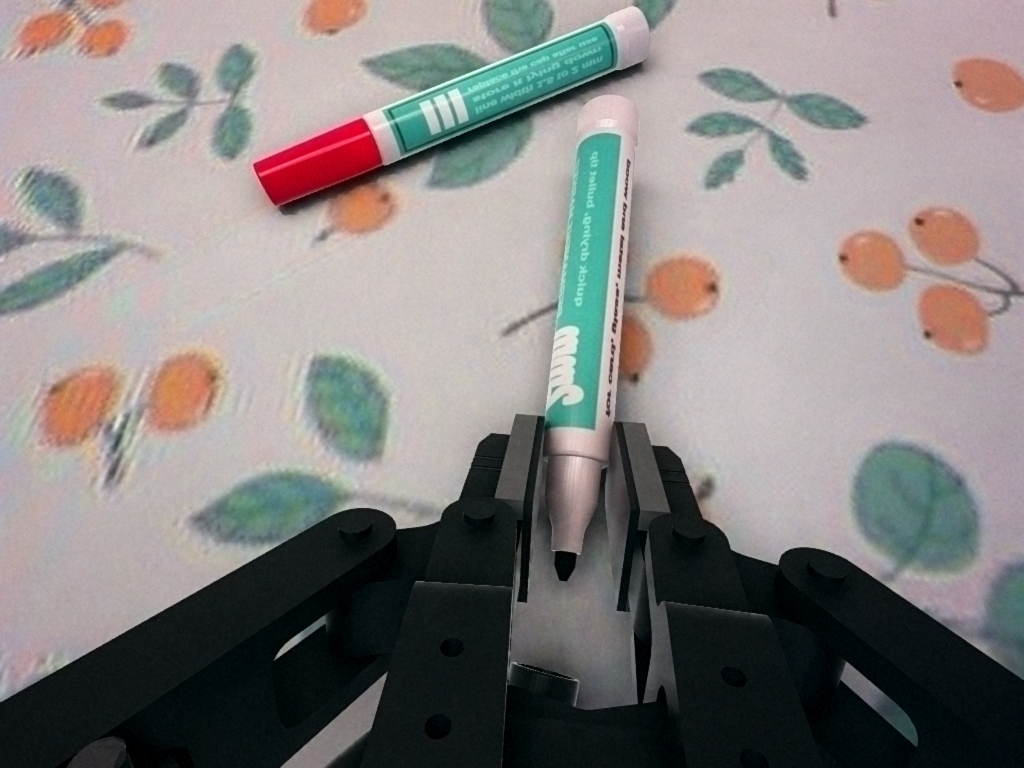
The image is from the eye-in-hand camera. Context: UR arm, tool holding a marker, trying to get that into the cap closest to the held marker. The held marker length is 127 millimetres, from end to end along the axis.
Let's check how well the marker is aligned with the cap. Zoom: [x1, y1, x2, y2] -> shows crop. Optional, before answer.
[360, 410, 710, 760]
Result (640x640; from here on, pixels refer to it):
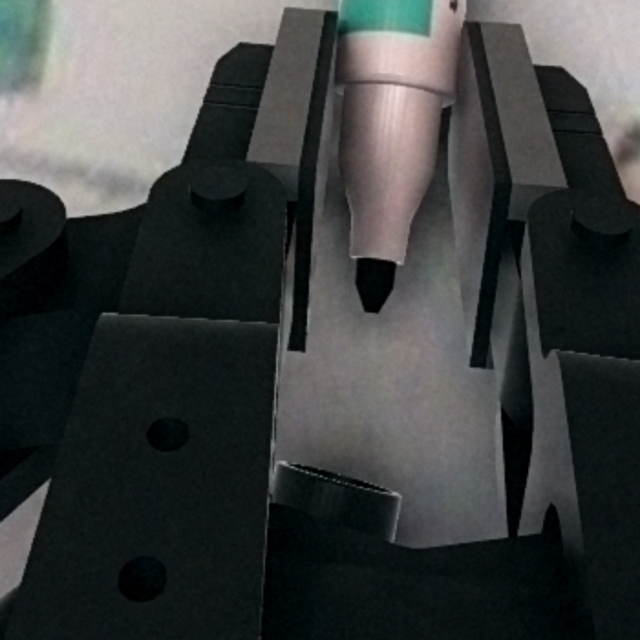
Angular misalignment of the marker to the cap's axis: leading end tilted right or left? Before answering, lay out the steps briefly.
Leading end at (371, 312)
30 mm back along its center line: (396, 65)
If it were straight, that would be at (419, 73)
The difference has a component of 24.3 px left
At about 7.92 px/mm, that's 24.3 / 7.92 = 3.1 mm
Its back end leans asin(3.1 / 30) = 6° that way, so its leading end points right
Answer: right
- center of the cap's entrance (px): (338, 477)
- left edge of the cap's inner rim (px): (285, 463)
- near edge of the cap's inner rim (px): (338, 481)
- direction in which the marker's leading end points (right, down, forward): [-0.13, 0.93, -0.33]
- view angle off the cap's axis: 87°
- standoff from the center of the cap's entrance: 18.4 mm
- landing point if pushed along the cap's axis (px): (337, 482)
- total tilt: 7°
